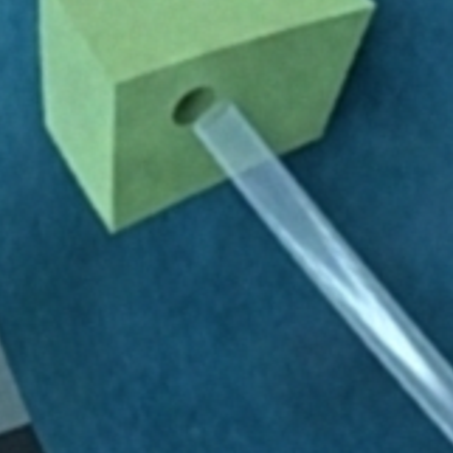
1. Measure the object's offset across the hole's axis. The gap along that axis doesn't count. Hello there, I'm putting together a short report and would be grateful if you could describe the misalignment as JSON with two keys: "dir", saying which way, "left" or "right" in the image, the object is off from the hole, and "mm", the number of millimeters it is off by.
{"dir": "right", "mm": 2.0}
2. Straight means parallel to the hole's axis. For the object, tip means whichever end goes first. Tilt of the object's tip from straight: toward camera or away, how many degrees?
Toward, 14°
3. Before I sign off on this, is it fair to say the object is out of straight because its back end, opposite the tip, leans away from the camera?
Yes
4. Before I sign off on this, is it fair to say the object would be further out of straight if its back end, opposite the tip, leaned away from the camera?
Yes
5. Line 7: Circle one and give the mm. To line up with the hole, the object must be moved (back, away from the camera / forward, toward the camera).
Forward, toward the camera, 3.3 mm
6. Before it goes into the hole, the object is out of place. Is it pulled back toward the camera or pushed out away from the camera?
Pushed out
